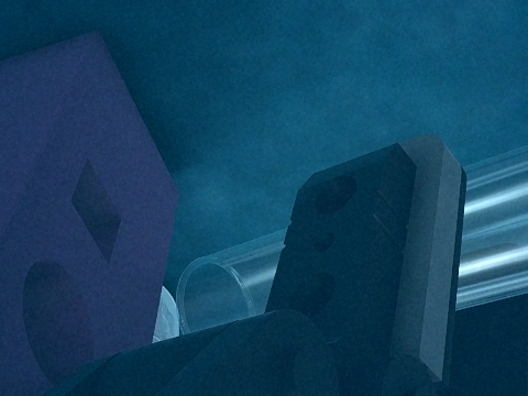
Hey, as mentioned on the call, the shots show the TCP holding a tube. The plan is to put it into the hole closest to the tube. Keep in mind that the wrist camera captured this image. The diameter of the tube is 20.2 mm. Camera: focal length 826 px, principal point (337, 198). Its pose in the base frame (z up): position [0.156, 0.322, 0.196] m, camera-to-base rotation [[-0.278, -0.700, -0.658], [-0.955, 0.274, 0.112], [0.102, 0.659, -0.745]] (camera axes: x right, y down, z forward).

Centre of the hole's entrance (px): (60, 325)
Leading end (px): (215, 312)
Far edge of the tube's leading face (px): (249, 301)
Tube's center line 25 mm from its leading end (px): (328, 278)
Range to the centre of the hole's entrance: 16.1 cm
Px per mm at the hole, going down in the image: 5.5
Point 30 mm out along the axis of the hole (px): (214, 282)
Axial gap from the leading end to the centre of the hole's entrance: 28.8 mm
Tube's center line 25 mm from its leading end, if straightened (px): (349, 275)
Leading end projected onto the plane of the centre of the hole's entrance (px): (67, 352)

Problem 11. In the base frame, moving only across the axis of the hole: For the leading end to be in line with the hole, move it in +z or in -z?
-z

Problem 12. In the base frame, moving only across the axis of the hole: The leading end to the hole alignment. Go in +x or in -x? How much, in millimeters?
3.4 mm +x

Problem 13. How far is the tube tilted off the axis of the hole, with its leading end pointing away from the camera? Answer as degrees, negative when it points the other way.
+23.9

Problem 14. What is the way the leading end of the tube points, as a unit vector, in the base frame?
[-0.31, 0.91, -0.27]

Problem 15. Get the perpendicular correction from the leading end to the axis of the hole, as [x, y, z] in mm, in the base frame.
[3.4, 0.0, -3.9]
